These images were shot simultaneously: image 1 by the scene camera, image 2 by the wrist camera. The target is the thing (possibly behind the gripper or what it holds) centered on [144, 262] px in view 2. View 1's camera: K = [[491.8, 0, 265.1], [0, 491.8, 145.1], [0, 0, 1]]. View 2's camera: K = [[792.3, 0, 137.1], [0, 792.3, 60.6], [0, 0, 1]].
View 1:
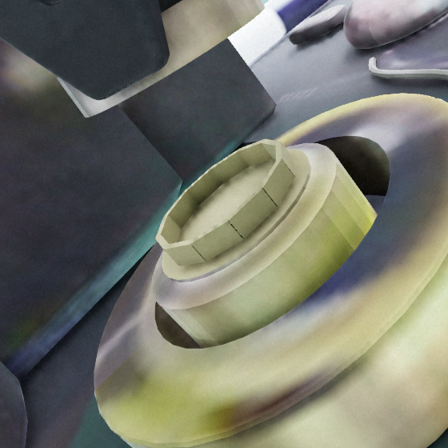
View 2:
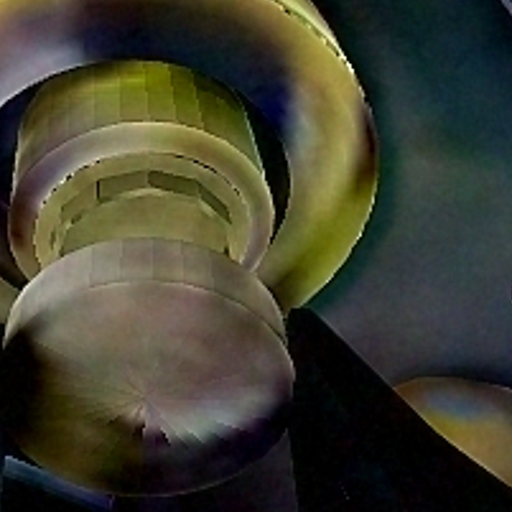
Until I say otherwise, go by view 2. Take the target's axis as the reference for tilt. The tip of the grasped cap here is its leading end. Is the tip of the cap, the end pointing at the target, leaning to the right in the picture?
Yes
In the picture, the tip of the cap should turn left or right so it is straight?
left
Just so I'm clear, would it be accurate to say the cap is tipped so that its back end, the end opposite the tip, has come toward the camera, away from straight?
Yes
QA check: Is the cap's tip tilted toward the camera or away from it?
The tip is tilted 5.3° away from the camera.
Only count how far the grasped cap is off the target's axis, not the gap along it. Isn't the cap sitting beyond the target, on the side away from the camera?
No
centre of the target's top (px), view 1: [217, 190]
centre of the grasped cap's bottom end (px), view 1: [175, 60]
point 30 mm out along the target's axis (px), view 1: [125, 80]
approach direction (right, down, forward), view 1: [0.58, 0.75, 0.32]
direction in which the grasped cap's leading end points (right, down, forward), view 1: [0.49, 0.81, 0.30]
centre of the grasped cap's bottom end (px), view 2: [145, 349]
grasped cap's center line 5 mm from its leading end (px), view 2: [145, 377]
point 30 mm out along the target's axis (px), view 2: [157, 412]
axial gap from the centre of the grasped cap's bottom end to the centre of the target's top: 28 mm
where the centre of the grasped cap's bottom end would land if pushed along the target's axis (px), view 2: [135, 217]
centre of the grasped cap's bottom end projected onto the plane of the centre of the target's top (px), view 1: [258, 165]
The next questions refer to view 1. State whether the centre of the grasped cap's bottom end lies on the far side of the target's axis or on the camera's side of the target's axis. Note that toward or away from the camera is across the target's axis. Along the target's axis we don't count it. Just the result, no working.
camera's side
